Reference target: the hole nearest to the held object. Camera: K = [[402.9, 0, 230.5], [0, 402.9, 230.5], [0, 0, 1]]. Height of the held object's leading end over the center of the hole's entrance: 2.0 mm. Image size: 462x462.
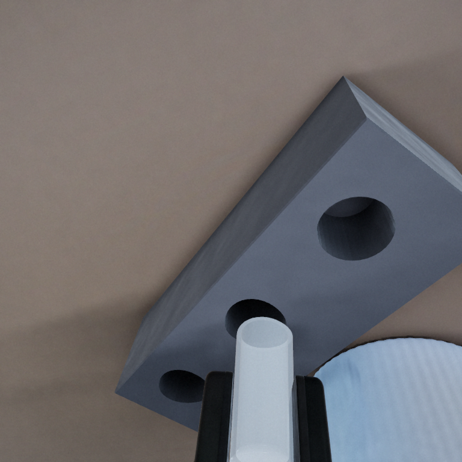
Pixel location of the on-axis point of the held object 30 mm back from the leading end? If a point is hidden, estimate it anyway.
[262, 445]

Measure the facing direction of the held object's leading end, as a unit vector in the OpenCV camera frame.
[0.08, -0.64, 0.76]

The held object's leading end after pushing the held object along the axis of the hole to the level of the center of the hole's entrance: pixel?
[264, 329]

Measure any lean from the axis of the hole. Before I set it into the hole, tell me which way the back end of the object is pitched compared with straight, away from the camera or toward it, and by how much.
Away from the camera by 7°

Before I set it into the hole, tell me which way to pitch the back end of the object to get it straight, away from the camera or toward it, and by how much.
Toward the camera by 7°

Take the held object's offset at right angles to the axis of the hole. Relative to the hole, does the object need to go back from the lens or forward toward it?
Forward toward the lens, 2.4 mm.

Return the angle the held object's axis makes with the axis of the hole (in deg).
7 degrees
